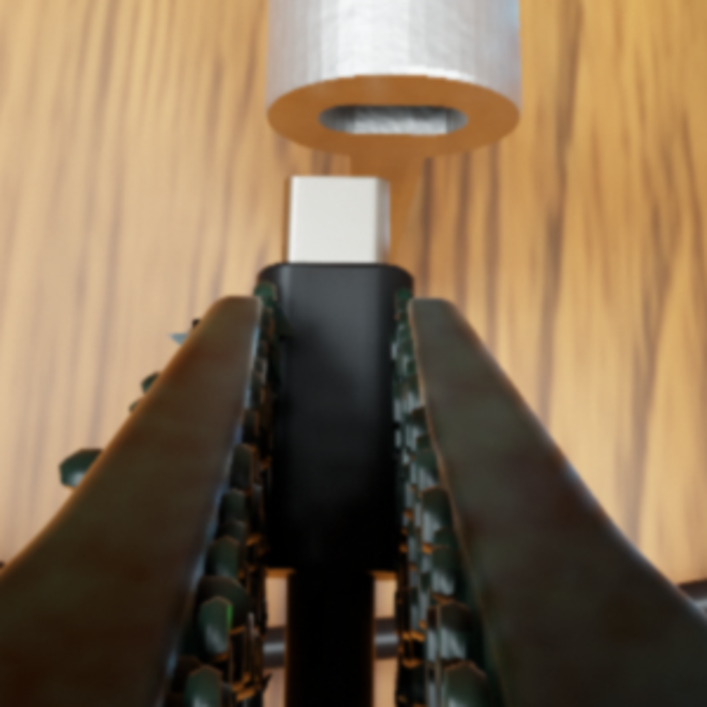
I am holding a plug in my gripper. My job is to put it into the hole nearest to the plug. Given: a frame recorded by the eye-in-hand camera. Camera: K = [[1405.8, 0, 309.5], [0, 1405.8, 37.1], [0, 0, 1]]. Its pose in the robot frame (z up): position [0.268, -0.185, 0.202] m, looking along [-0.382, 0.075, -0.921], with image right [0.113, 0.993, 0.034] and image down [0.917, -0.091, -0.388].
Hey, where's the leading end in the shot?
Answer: (336, 181)

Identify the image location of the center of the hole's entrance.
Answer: (392, 119)

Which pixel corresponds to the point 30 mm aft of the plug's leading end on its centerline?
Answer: (330, 590)

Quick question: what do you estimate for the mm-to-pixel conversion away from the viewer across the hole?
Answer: 3.9

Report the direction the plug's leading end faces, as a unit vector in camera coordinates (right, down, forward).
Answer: [0.02, -0.89, 0.46]

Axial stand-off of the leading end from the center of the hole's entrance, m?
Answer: 0.0078 m

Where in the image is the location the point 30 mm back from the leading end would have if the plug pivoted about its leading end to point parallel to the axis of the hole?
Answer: (329, 593)

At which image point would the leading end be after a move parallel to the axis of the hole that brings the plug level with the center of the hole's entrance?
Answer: (338, 88)

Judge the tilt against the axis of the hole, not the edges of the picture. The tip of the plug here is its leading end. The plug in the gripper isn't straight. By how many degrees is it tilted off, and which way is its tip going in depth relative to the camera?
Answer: 4.3°, tip away from the camera

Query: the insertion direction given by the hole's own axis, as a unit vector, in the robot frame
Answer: [-0.99, 0.14, 0.00]

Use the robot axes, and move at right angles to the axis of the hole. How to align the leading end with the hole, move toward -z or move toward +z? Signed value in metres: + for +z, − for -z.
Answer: -0.0070

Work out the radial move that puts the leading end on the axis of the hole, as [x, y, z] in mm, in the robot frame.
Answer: [0.7, 5.0, -7.0]

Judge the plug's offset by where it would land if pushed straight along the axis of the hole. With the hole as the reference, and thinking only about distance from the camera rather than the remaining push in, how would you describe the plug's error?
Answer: Closer to the camera than the target

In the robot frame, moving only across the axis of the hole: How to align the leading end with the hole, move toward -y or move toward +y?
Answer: +y

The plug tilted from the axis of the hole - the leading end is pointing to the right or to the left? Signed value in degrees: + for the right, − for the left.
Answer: -0.2
